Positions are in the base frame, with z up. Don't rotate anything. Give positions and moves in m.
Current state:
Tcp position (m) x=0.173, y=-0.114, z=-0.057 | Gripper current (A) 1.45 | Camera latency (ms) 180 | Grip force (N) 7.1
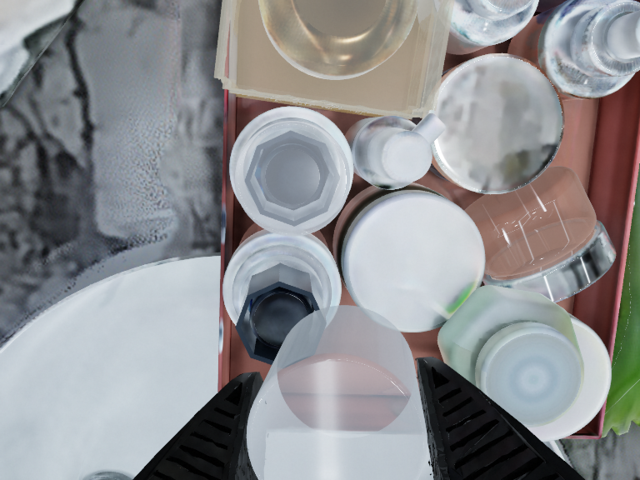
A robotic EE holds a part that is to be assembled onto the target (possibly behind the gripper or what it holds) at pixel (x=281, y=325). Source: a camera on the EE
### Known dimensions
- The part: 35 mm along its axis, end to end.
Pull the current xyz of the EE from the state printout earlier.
x=0.173, y=-0.114, z=-0.057
